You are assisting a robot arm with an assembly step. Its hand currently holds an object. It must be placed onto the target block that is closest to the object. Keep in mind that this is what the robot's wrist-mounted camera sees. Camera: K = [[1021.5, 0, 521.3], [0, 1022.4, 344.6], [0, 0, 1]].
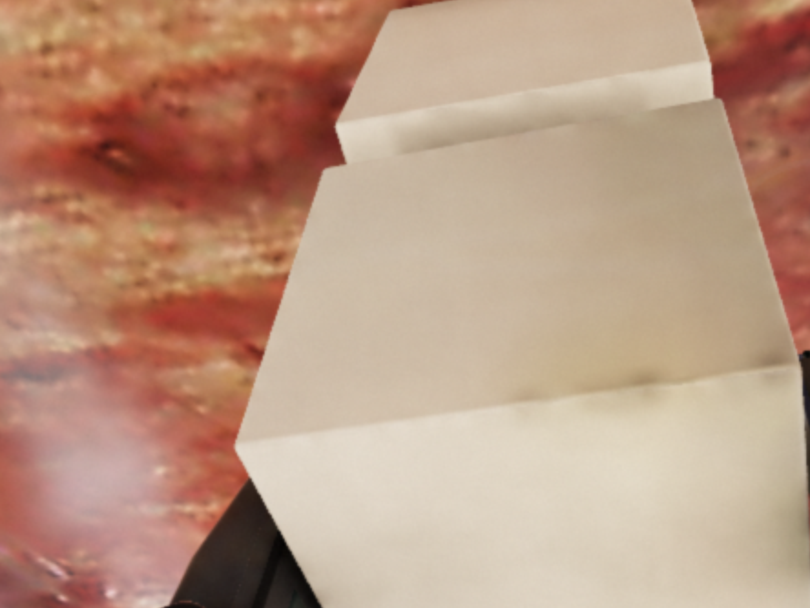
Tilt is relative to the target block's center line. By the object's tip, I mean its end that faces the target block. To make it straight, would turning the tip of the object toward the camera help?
No
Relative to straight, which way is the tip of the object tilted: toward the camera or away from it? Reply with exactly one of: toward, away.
toward
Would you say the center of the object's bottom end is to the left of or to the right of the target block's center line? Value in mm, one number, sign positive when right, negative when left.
1
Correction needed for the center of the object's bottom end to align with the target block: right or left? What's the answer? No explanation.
left
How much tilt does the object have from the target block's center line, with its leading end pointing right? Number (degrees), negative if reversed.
-1.0
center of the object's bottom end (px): (554, 291)
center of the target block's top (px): (550, 260)
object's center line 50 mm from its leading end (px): (555, 525)
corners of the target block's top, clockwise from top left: (330, 123), (713, 58), (740, 379), (423, 418)
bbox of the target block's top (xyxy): [330, 58, 740, 418]
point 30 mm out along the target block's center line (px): (547, 364)
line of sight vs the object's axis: 36.8°
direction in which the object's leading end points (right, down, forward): [0.02, -0.64, 0.77]
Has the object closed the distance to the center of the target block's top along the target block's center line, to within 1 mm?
no
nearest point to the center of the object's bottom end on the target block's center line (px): (550, 285)
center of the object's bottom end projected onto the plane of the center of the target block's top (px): (554, 266)
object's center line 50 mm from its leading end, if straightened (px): (549, 503)
